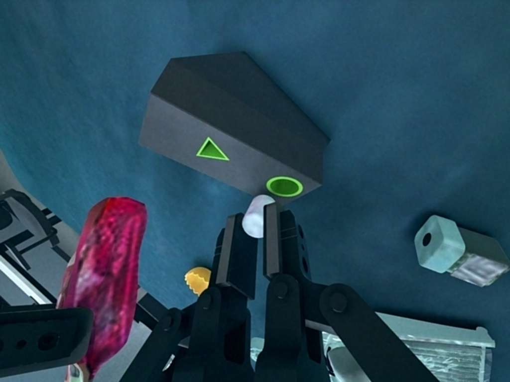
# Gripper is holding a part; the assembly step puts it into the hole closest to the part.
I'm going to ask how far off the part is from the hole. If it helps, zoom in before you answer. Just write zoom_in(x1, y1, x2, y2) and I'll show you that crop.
zoom_in(220, 150, 340, 270)
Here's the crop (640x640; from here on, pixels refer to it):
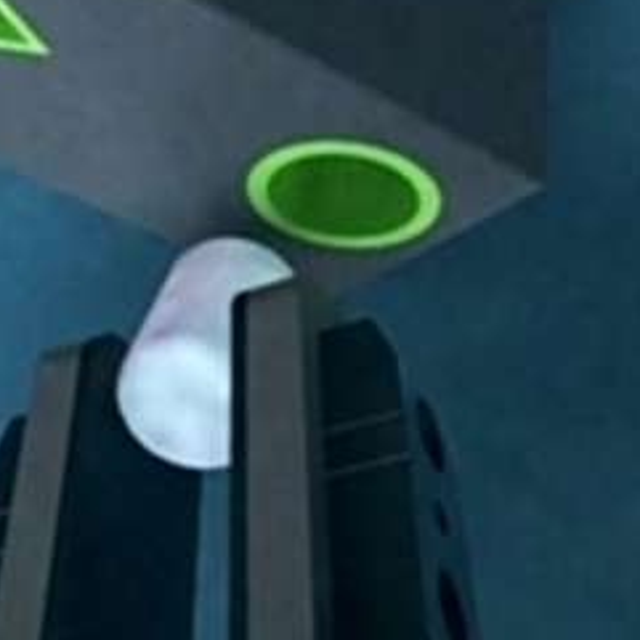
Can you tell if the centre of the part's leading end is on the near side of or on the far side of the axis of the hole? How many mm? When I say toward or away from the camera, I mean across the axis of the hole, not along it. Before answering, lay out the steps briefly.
Leading end at (236, 295), hole at (342, 197)
Gap along the axis ≈ 7.5 mm
Pushed straight in, it lands at (245, 236)
Its miss has a component of 50.9 px to the far side
Scale that way ≈ 4.93 px/mm
Offset = 50.9 / 4.93 = 10.3 mm
So: far side, 10.3 mm
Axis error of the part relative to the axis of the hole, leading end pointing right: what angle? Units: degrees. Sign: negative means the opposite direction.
+5
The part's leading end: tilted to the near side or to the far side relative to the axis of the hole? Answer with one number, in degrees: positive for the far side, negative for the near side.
+31
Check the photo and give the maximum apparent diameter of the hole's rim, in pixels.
155 px
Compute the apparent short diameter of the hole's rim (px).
83 px
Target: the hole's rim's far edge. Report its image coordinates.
(334, 236)
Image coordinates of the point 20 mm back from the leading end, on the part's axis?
(193, 401)
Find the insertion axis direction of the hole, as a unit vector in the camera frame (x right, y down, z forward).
[0.16, -0.85, 0.51]
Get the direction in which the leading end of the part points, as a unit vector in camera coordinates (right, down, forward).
[0.23, -0.44, 0.87]
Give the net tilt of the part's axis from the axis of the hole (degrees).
32°
